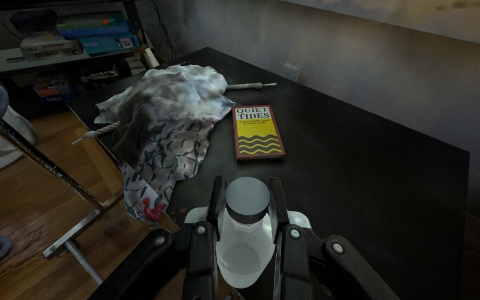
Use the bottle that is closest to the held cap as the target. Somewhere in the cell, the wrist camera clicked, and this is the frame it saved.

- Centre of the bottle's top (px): [246, 211]
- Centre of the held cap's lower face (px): [247, 204]
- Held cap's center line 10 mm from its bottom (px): [247, 196]
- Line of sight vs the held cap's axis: 31.2°
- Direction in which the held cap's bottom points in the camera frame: [0.00, 0.73, 0.68]
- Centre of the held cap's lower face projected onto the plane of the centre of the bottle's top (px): [246, 206]
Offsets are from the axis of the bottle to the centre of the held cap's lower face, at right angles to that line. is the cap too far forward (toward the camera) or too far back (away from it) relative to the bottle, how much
too far back, 3.8 mm
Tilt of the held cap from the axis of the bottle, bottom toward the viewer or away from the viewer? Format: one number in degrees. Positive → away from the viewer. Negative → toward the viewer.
-6.2
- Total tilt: 6.4°
